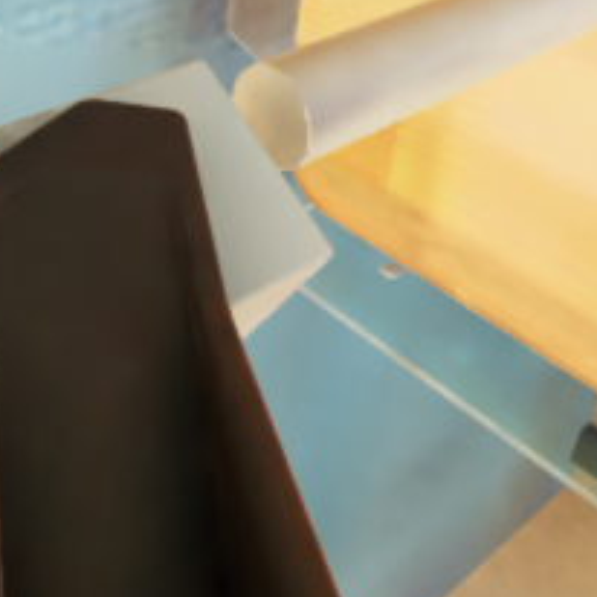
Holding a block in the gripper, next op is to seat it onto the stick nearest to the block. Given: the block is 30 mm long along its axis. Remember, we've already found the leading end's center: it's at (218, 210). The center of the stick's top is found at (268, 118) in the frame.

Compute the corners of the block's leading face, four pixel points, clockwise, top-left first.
(203, 55), (337, 252), (232, 350), (122, 175)

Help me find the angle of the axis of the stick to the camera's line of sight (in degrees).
50

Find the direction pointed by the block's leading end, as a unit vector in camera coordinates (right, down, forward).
[0.74, -0.28, 0.62]

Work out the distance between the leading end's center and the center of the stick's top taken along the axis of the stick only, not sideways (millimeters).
14.9

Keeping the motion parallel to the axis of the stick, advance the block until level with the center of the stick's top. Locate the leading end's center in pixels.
(302, 170)

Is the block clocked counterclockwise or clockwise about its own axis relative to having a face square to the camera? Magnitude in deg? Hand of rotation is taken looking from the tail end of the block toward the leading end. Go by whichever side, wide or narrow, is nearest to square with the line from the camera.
16° counterclockwise

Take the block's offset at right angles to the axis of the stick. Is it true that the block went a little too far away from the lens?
No

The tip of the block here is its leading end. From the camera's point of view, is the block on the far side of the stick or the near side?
The near side

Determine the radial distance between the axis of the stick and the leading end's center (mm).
8.4
